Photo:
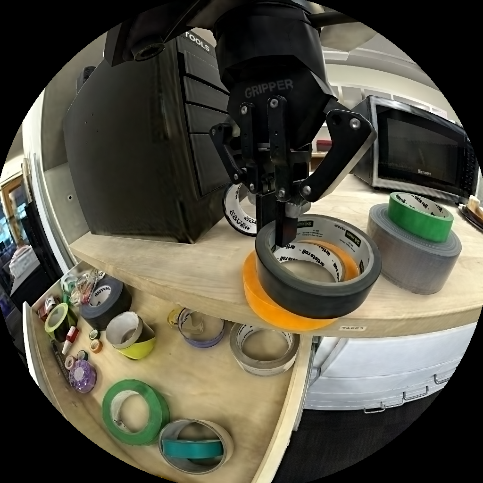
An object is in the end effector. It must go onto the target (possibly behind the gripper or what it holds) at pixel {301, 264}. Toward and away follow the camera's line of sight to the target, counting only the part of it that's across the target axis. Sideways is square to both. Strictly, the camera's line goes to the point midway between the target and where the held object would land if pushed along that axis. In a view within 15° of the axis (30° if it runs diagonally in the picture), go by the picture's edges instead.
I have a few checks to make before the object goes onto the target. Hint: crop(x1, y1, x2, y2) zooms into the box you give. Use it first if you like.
crop(170, 130, 460, 420)
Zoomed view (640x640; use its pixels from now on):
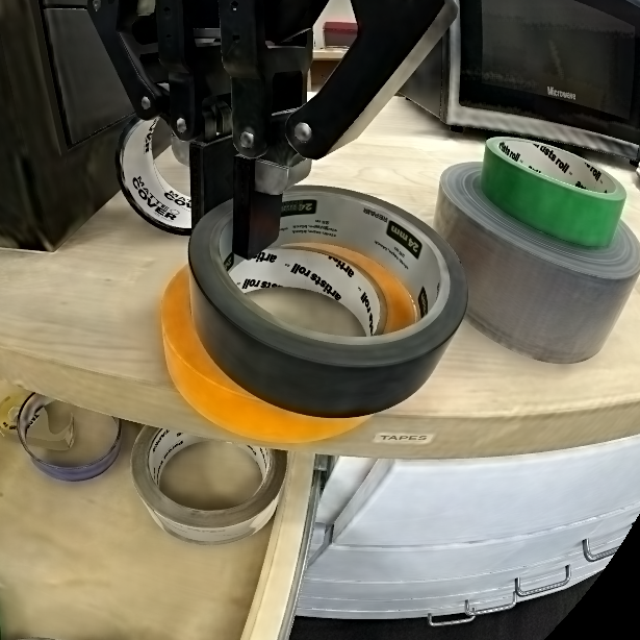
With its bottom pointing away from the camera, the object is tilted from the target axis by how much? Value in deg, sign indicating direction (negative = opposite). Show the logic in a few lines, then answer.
Bottom at (321, 303)
20 mm back along its center line: (331, 258)
If it were straight, that would be at (327, 255)
The difference has a component of 1.7 px closer to the camera
At about 1.62 px/mm, that's 1.7 / 1.62 = 1.0 mm
Its back end leans asin(1.0 / 20) = 3° that way, so its bottom points farther from the camera
Answer: 3
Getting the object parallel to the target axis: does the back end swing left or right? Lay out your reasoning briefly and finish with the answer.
Bottom at (321, 303)
20 mm back along its center line: (331, 258)
If it were straight, that would be at (327, 255)
The difference has a component of 3.8 px right
At about 2.96 px/mm, that's 3.8 / 2.96 = 1.3 mm
Its back end leans asin(1.3 / 20) = 4° that way, so its bottom points left
Answer: left
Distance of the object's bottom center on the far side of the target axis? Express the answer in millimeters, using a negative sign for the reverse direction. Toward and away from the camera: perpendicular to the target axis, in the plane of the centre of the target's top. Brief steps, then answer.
Bottom at (321, 303), target at (290, 296)
Gap along the axis ≈ 9.3 mm
Pushed straight on, it lands at (318, 322)
Its miss has a component of 23.5 px closer to the camera
Scale that way ≈ 1.65 px/mm
Offset = 23.5 / 1.65 = 14.2 mm
Answer: -14.2
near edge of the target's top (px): (268, 402)
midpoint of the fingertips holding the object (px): (232, 234)
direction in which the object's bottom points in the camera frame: [0.09, 0.83, 0.56]
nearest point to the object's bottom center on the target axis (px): (291, 277)
